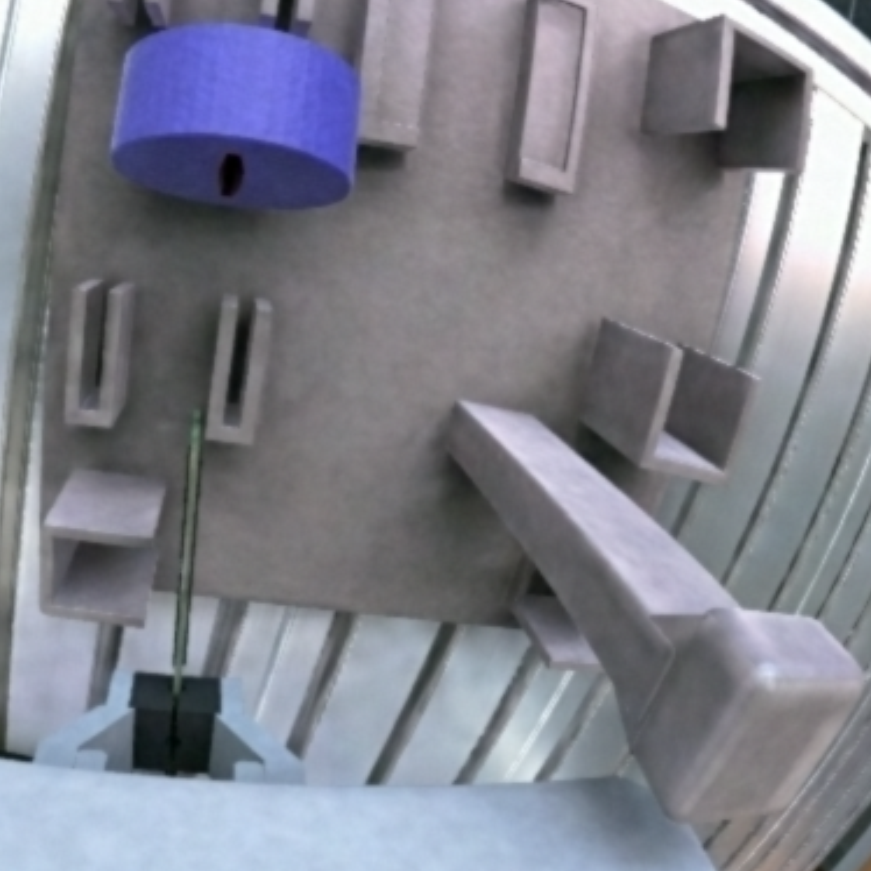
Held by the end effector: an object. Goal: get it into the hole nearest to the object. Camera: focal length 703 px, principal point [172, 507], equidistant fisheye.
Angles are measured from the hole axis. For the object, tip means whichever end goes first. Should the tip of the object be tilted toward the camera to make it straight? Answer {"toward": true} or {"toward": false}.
{"toward": false}

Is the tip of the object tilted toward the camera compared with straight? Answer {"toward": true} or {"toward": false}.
{"toward": true}

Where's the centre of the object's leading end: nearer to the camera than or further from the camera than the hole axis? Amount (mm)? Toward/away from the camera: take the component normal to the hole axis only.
1.8 mm nearer

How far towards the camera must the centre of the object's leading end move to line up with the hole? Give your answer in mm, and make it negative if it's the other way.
-1.8

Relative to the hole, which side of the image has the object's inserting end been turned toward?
Left

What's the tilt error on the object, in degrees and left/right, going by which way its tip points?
3° left

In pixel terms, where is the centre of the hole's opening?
[230, 177]

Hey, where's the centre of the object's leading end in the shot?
[196, 426]

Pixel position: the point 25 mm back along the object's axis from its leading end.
[188, 534]

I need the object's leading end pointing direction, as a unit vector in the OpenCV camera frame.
[0.06, -0.93, -0.36]

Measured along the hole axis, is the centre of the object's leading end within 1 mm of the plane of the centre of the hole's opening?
No

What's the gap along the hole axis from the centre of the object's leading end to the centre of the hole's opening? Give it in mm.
55.0 mm

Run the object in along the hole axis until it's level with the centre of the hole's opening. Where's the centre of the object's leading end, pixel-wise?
[228, 175]
